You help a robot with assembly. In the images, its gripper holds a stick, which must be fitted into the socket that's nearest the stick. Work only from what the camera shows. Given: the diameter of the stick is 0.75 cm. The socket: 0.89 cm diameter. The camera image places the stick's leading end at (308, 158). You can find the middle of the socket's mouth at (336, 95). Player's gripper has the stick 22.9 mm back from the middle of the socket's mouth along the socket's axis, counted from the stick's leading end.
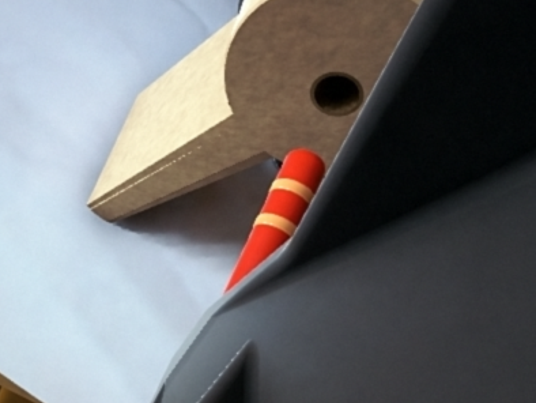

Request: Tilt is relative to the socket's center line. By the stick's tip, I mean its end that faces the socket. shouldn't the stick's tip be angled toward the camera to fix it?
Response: no
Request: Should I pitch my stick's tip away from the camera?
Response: Yes.
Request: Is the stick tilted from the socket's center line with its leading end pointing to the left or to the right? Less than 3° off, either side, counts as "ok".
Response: Right
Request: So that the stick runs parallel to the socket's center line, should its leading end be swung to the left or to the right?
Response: Left
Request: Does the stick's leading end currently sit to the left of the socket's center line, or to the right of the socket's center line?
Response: Left
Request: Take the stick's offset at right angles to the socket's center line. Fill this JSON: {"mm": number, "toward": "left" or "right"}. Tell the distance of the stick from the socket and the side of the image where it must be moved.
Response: {"mm": 2.8, "toward": "right"}
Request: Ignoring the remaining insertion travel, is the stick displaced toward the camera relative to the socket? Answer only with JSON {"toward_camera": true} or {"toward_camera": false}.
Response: {"toward_camera": true}
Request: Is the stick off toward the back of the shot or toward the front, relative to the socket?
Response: Toward the front
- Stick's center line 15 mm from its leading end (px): (275, 233)
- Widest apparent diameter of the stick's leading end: 42 px
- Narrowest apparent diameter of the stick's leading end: 23 px
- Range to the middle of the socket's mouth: 11.8 cm
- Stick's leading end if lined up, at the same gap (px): (320, 180)
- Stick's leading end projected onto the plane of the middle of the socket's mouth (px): (326, 73)
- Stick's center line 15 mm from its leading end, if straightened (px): (294, 227)
